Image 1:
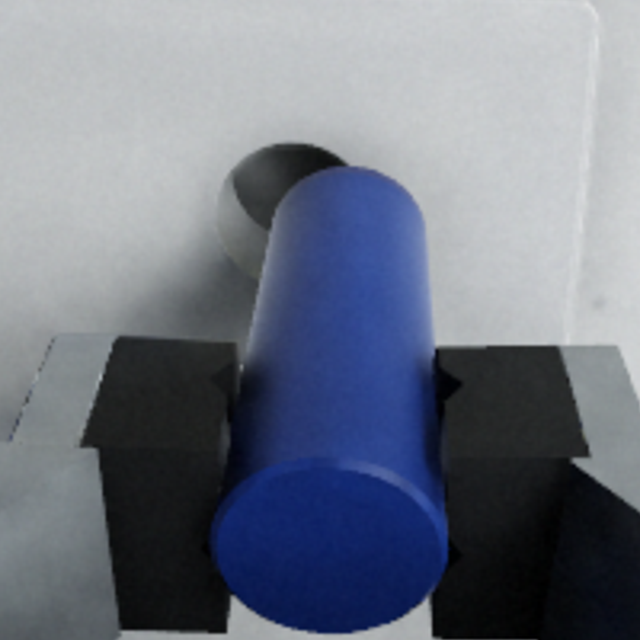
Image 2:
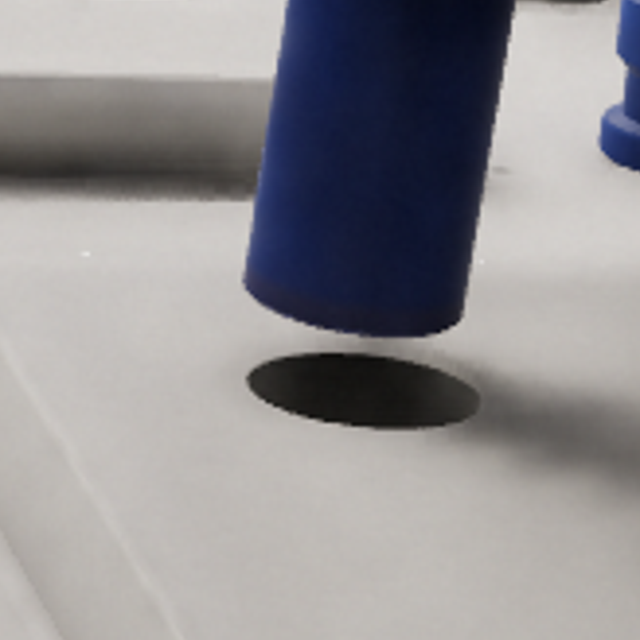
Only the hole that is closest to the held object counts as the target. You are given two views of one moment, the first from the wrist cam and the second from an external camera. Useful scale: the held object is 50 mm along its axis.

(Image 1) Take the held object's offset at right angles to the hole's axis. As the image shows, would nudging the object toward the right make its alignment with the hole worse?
Yes

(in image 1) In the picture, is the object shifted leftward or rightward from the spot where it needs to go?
It's shifted rightward.

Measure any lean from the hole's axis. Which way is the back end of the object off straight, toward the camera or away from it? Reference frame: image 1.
Away from the camera, by 3°.

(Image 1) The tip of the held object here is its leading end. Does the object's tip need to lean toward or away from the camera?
It needs to lean away from the camera.

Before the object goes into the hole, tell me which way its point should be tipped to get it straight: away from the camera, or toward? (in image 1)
Away
